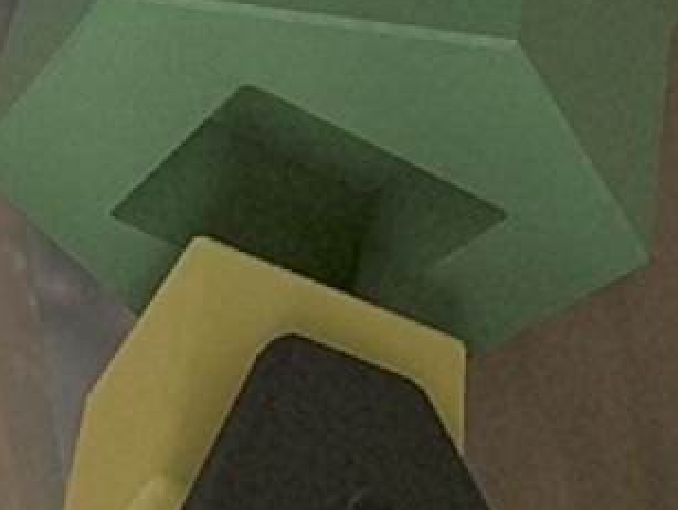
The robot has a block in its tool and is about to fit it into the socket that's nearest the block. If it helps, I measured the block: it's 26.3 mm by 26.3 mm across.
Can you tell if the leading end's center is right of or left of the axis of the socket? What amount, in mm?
left, 0.1 mm

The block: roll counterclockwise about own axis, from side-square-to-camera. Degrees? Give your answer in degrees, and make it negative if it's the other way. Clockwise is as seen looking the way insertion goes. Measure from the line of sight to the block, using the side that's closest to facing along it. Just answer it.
-22

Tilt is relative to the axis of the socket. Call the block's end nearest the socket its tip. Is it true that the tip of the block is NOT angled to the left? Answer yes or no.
no

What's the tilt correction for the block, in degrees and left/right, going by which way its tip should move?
3° right

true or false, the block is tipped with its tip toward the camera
false

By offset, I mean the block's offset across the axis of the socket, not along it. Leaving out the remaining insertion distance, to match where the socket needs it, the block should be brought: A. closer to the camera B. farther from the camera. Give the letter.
A

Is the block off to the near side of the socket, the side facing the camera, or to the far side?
far

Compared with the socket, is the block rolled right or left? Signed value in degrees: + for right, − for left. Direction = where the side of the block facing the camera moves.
-6

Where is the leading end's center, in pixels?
[269, 368]

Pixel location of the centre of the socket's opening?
[300, 214]

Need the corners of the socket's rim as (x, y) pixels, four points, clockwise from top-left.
[107, 215], [245, 81], [512, 214], [345, 322]

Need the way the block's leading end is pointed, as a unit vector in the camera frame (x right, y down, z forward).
[0.12, -0.78, 0.61]

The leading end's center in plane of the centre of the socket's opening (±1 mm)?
no

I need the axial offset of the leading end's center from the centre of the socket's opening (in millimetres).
14.2 mm

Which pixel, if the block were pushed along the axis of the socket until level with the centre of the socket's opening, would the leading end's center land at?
[294, 237]
